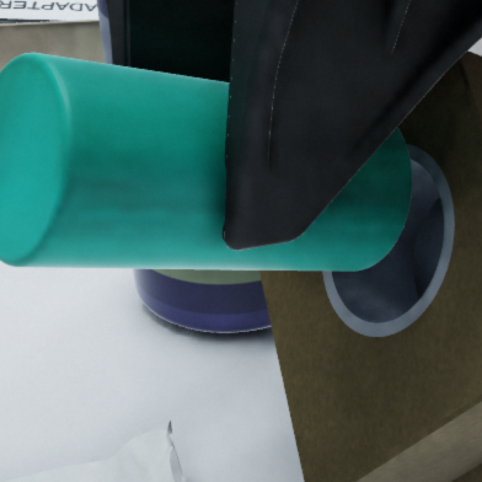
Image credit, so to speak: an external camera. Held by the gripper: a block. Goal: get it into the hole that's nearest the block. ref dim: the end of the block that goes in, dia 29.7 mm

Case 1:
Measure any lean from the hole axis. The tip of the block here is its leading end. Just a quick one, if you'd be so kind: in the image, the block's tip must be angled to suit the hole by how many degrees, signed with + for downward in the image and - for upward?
+7°

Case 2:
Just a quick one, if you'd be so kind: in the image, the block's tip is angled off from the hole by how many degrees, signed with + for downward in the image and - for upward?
-7°

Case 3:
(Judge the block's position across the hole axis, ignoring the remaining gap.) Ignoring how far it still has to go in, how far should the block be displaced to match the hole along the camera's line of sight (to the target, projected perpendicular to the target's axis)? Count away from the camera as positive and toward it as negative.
-1.2 mm

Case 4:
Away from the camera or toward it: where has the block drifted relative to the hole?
Away from it

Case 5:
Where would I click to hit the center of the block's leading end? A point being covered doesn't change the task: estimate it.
(358, 187)

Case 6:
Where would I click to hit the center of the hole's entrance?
(384, 238)

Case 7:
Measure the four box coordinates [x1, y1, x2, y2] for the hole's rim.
[330, 156, 443, 323]

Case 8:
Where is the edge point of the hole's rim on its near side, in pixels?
(441, 252)

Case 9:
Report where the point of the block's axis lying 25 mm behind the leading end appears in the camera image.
(236, 177)

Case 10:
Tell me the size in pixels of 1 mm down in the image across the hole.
5.5

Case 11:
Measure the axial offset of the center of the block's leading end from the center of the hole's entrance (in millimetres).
7.5

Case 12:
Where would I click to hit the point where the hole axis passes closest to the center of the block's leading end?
(352, 232)

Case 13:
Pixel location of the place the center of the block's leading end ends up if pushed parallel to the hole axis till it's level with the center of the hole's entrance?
(390, 194)

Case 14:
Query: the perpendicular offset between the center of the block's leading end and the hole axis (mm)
8.1
